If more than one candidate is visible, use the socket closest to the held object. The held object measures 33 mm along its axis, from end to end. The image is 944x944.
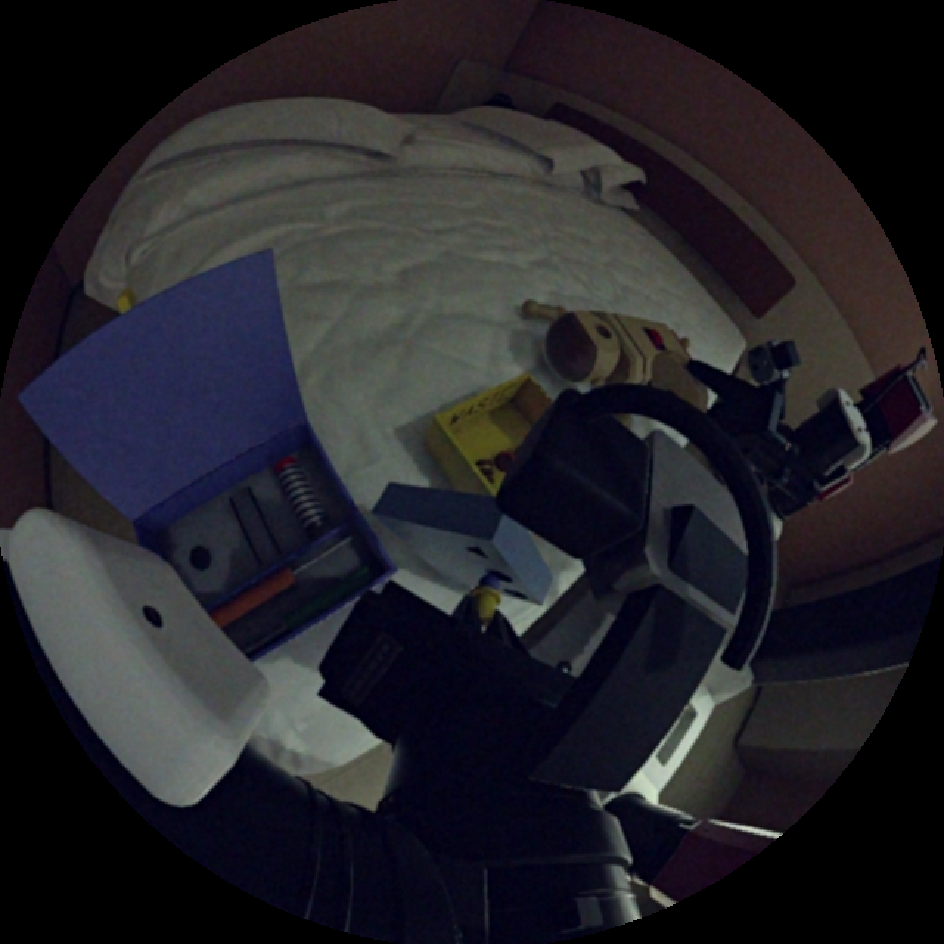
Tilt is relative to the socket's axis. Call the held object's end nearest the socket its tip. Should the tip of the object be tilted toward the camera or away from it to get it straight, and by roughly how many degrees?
Toward the camera, 25°
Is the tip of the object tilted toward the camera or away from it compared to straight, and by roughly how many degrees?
Away from the camera, 25°
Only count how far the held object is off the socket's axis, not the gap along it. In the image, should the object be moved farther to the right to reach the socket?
Yes
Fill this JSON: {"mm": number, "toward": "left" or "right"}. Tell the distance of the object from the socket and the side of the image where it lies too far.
{"mm": 4.4, "toward": "left"}
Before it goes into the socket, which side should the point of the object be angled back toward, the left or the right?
It should be angled back toward the right.
